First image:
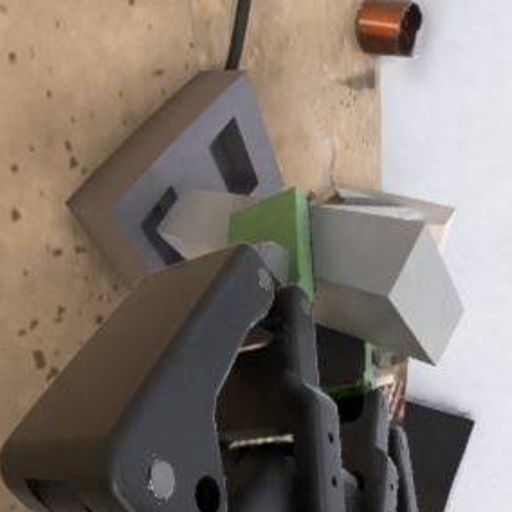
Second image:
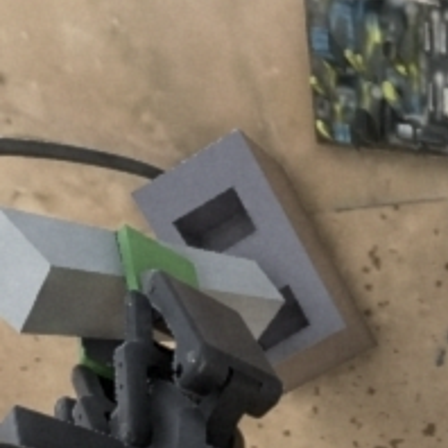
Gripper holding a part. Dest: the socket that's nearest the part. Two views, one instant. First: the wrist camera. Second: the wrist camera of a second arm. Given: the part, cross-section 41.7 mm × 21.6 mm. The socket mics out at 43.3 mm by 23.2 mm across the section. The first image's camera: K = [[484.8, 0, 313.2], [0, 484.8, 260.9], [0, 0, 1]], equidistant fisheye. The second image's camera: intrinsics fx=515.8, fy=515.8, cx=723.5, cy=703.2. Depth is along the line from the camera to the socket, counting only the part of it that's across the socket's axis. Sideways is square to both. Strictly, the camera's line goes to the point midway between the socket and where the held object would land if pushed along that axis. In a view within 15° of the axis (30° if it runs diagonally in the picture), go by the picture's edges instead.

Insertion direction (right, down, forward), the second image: [-0.01, -0.30, 0.95]
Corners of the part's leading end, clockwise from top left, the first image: (186, 188), (241, 249), (214, 287), (153, 228)

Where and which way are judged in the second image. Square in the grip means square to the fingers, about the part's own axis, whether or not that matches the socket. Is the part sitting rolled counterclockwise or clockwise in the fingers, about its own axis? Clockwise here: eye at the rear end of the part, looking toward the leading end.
Counterclockwise

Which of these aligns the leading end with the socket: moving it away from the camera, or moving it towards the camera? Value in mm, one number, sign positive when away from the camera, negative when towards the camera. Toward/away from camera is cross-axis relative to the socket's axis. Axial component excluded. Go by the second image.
-2.0
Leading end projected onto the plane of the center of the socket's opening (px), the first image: (181, 235)
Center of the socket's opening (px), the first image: (175, 239)
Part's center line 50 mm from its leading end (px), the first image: (279, 261)

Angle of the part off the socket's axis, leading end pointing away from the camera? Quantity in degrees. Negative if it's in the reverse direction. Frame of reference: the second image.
-1
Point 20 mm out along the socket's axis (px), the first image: (211, 248)
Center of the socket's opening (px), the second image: (270, 321)
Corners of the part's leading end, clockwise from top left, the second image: (254, 260), (287, 302), (250, 347), (218, 310)
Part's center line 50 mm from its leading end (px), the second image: (162, 294)
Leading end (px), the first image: (200, 239)
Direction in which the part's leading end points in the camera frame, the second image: [0.13, -0.53, 0.84]
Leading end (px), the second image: (252, 306)
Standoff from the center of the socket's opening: 11.1 mm
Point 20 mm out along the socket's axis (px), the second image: (241, 307)

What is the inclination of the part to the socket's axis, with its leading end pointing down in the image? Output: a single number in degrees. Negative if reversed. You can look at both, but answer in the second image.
-17

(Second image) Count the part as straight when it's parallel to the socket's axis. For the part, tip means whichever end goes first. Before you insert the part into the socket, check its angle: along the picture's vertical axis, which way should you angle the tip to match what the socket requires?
Down
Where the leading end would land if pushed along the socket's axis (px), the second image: (268, 314)

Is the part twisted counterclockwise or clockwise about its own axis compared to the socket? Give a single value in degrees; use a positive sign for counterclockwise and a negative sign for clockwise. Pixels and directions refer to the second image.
+8

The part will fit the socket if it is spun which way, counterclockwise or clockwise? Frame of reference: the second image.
clockwise

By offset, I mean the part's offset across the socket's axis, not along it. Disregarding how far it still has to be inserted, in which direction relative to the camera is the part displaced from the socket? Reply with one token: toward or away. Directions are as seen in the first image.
away

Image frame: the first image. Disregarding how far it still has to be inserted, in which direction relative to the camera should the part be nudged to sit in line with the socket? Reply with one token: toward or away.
toward
